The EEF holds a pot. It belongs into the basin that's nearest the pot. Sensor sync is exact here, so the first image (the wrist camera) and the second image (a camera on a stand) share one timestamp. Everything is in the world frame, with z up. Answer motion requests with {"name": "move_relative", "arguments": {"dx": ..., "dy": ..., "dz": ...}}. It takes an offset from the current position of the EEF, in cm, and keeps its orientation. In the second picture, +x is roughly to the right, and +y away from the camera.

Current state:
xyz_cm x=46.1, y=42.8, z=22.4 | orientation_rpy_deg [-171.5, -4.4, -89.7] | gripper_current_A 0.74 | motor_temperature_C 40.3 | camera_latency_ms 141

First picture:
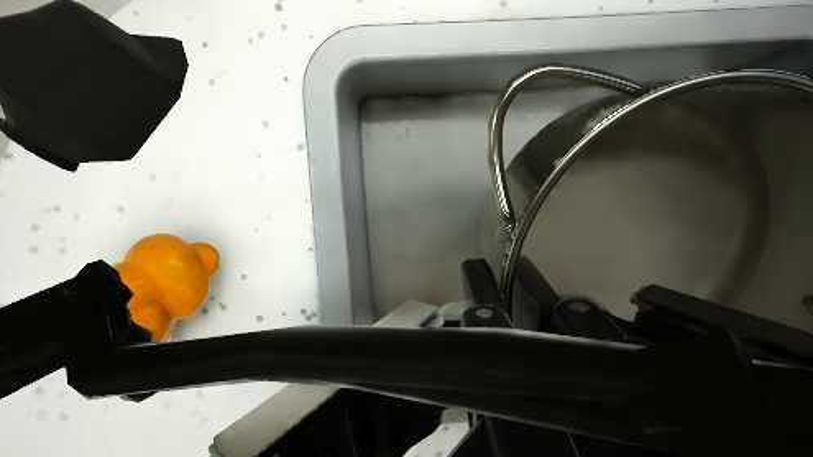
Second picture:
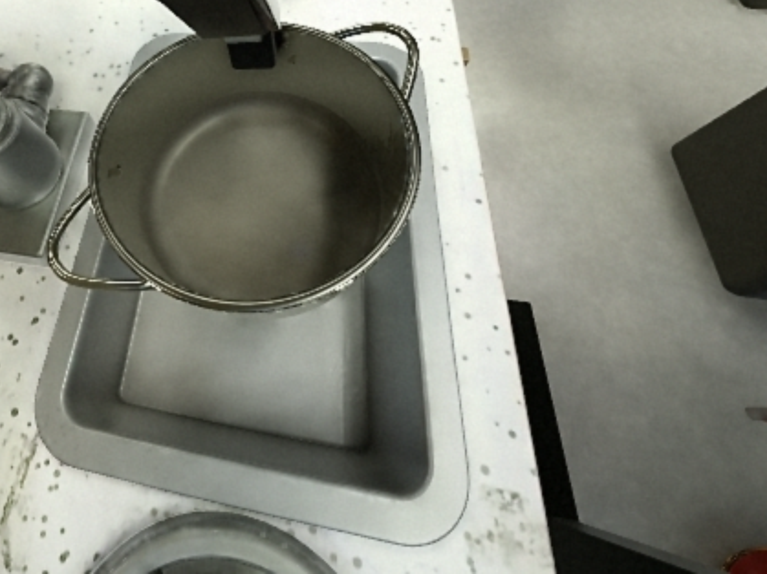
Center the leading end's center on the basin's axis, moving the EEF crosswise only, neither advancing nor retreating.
{"name": "move_relative", "arguments": {"dx": -0.1, "dy": 0.1, "dz": 0.0}}
